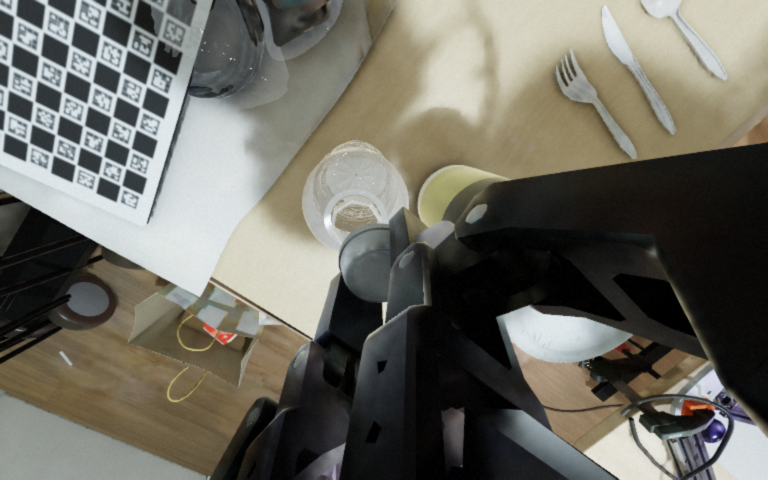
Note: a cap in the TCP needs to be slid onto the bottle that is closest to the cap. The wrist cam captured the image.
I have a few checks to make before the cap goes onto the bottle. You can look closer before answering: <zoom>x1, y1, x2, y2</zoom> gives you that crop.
<zoom>290, 130, 470, 310</zoom>
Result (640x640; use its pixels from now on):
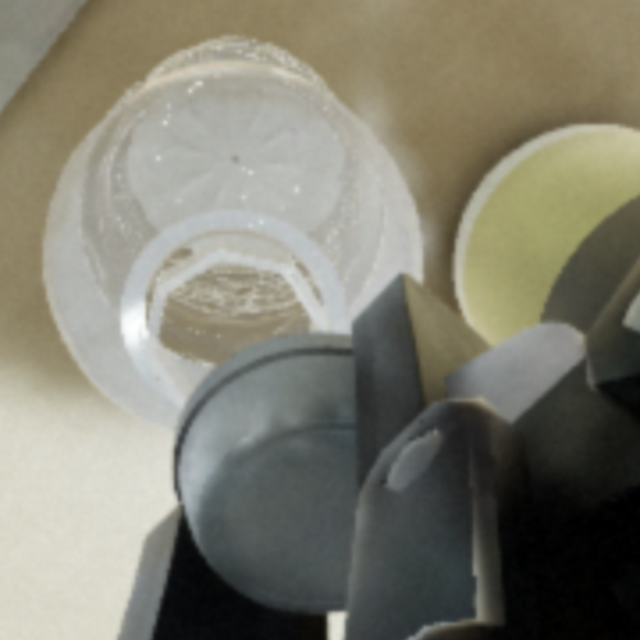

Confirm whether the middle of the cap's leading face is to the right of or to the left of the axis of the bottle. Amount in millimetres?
right, 8.1 mm

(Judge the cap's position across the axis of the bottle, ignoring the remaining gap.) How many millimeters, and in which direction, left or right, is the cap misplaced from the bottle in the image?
8.1 mm, right

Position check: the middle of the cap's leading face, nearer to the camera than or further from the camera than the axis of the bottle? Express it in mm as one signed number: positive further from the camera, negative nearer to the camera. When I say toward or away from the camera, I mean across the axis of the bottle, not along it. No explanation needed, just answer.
+3.9

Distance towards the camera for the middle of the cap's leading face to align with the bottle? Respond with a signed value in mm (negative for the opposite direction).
+3.9

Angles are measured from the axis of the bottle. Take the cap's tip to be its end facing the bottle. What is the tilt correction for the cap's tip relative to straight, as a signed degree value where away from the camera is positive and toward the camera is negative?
+11°

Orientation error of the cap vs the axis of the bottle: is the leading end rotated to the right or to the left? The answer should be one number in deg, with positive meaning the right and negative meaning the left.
-1

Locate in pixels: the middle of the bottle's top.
(235, 340)

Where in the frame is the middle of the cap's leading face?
(314, 454)

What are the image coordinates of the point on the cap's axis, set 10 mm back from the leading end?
(324, 511)

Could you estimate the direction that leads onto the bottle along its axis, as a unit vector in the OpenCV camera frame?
[-0.08, -0.34, 0.94]

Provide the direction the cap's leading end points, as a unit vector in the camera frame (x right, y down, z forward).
[-0.11, -0.51, 0.85]

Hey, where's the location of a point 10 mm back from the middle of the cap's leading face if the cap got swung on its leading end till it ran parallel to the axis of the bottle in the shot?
(321, 494)

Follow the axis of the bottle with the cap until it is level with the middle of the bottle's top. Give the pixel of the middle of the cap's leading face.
(298, 363)
